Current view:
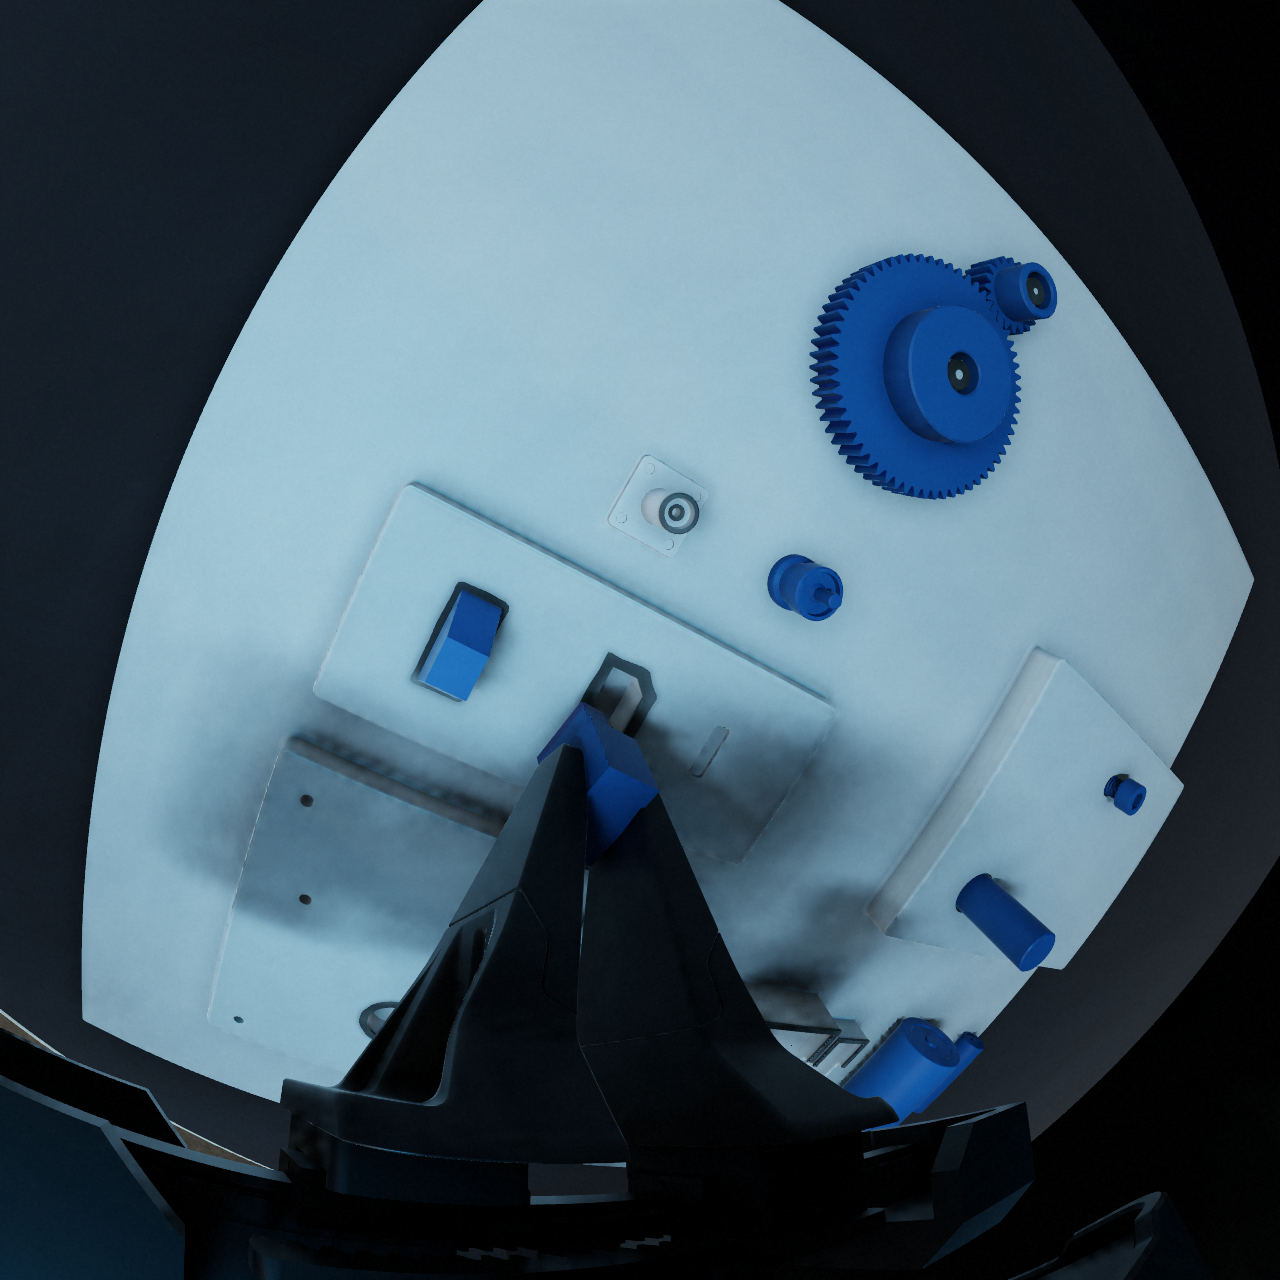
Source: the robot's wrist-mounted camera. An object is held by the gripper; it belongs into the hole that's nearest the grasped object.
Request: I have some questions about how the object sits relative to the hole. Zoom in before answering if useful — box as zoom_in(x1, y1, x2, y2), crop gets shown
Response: zoom_in(450, 610, 690, 850)
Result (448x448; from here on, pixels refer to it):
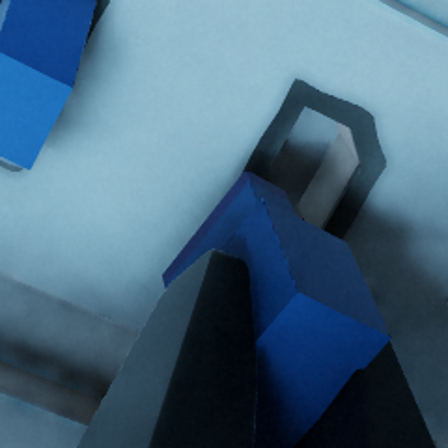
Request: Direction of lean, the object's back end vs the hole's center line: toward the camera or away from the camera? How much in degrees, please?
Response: away, 9°
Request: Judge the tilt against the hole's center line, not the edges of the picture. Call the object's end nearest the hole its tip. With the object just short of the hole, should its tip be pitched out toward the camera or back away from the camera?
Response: Back away from the camera
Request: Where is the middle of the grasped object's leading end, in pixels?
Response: [229, 237]
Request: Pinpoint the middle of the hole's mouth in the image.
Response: [302, 189]
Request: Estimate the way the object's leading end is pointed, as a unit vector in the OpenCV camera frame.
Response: [-0.26, -0.43, 0.86]
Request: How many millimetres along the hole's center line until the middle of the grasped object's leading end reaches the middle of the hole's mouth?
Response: 6.9 mm
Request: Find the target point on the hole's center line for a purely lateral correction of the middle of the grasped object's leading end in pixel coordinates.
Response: [314, 212]
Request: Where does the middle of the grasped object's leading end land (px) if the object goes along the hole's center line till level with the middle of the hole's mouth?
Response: [221, 213]
